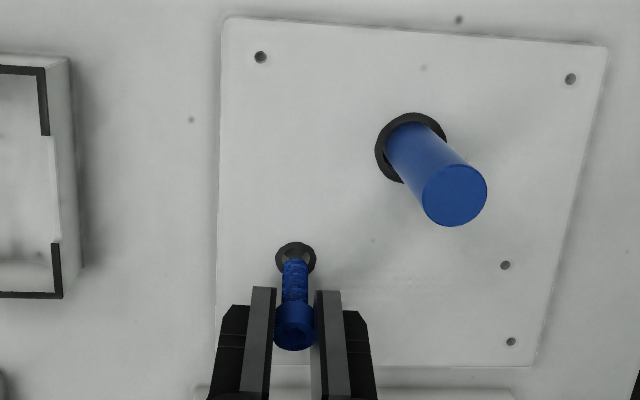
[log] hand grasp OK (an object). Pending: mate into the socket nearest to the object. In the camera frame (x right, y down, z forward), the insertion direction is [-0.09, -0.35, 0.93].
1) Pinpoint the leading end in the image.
(295, 267)
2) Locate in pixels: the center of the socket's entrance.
(296, 260)
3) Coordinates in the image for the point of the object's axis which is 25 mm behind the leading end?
(294, 329)
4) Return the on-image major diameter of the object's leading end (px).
26 px
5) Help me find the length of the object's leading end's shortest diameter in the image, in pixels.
19 px
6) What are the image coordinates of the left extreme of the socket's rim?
(281, 261)
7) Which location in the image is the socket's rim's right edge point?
(310, 258)
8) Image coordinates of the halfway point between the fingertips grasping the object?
(294, 329)
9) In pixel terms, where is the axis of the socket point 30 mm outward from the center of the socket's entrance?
(302, 310)
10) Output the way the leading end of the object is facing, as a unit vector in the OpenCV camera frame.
[-0.02, -0.59, 0.80]
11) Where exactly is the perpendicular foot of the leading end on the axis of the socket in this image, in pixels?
(296, 262)
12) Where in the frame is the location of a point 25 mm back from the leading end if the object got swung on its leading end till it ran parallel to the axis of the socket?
(300, 309)
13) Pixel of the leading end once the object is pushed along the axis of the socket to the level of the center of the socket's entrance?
(295, 265)
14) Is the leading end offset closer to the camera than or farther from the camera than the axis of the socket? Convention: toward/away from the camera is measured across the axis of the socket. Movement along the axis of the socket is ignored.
Farther
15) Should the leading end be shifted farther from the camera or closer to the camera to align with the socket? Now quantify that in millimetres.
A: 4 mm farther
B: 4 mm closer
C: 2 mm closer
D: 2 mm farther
C
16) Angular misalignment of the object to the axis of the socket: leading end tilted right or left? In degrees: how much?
Right, 5.3°
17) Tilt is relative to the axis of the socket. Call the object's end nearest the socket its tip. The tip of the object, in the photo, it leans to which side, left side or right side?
right
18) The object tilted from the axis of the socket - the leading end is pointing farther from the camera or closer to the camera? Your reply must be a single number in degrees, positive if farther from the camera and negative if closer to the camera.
-15.4
